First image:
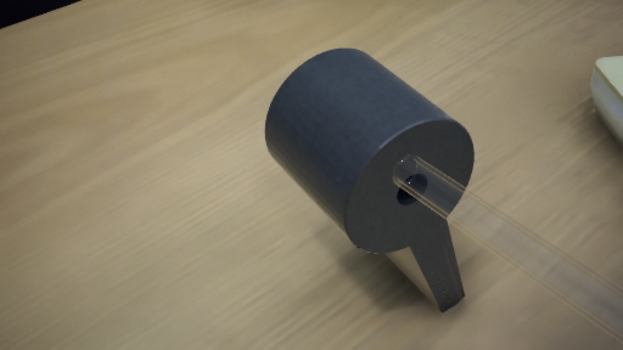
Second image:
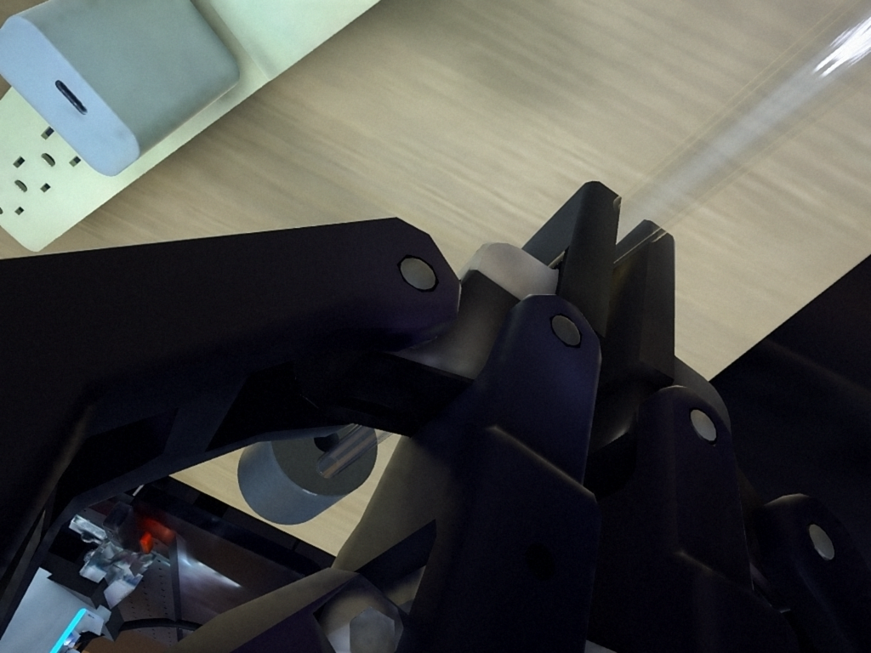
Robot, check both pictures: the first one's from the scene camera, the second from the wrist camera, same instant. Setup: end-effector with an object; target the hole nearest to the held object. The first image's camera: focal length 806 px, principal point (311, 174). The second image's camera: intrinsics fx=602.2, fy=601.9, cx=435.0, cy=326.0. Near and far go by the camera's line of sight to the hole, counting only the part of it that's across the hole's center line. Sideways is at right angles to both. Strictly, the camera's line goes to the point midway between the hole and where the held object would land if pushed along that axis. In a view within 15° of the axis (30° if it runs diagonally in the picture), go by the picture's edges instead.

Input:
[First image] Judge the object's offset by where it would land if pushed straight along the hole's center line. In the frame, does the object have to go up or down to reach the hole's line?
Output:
It has to go down in the frame.
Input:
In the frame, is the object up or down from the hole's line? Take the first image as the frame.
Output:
It's up from the line in the frame.
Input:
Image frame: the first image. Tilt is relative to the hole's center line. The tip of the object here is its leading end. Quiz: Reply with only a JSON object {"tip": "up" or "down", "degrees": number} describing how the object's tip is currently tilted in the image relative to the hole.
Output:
{"tip": "down", "degrees": 5.5}
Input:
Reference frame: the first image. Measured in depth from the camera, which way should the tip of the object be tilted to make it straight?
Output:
Toward the camera
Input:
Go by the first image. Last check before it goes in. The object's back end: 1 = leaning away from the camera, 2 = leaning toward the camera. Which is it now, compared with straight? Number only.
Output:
2
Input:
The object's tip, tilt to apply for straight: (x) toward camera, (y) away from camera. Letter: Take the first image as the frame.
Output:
x
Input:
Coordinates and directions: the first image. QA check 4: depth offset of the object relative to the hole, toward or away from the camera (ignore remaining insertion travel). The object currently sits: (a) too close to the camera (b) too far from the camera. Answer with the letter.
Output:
a
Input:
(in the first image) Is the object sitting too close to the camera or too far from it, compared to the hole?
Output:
Too close
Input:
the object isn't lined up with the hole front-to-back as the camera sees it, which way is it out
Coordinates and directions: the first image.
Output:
forward, toward the camera
